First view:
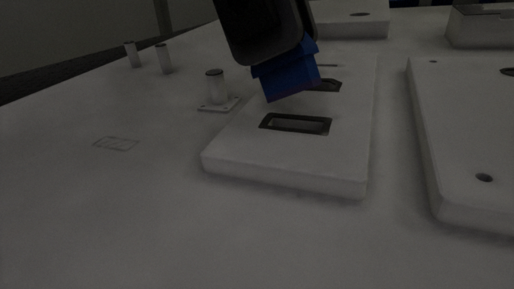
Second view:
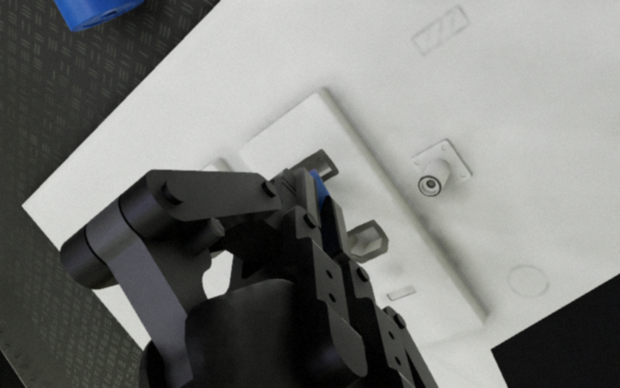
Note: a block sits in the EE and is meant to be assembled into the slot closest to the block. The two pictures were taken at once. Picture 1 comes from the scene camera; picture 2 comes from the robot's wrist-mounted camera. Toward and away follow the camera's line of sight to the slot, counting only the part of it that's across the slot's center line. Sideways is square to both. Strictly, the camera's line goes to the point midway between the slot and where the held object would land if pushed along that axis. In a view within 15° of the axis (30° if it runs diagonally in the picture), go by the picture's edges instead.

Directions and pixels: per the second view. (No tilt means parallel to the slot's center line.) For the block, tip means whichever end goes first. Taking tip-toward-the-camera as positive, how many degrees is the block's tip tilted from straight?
-20 degrees
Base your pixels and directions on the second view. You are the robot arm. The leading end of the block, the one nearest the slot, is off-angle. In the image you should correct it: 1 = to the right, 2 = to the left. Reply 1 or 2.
1
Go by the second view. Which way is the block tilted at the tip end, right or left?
Left
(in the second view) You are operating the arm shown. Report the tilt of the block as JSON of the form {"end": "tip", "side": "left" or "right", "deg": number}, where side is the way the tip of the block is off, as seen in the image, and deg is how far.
{"end": "tip", "side": "left", "deg": 20}
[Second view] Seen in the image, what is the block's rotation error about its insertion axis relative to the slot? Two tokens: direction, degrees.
clockwise 13
